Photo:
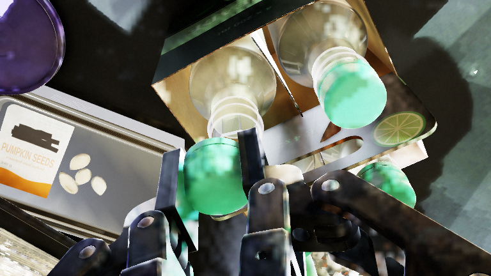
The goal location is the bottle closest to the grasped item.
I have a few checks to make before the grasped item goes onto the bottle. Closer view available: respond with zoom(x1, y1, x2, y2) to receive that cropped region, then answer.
zoom(160, 70, 310, 220)
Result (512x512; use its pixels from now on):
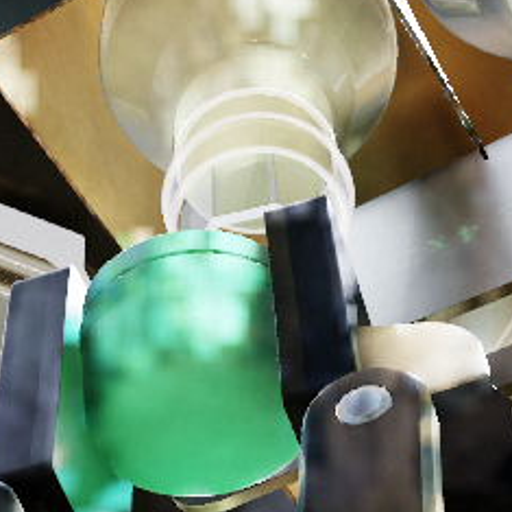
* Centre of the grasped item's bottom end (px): [191, 309]
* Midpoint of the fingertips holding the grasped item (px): [196, 302]
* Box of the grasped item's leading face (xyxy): [82, 229, 299, 383]
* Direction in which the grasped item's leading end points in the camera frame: [-0.12, -0.67, 0.73]
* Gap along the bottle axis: 13 mm
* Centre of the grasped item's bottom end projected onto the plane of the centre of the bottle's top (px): [192, 249]
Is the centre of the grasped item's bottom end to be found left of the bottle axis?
Yes
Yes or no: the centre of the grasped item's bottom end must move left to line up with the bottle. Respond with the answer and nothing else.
No
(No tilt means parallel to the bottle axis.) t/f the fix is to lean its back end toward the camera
true
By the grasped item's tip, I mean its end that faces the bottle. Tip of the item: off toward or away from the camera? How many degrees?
Toward, 12°
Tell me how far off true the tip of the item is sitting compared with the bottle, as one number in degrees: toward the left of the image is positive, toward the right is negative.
4°
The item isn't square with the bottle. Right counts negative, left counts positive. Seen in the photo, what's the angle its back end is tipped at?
-4°
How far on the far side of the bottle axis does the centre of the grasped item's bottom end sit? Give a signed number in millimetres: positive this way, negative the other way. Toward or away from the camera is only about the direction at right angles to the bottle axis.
-4
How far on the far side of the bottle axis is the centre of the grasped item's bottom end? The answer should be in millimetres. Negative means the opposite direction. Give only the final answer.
-4
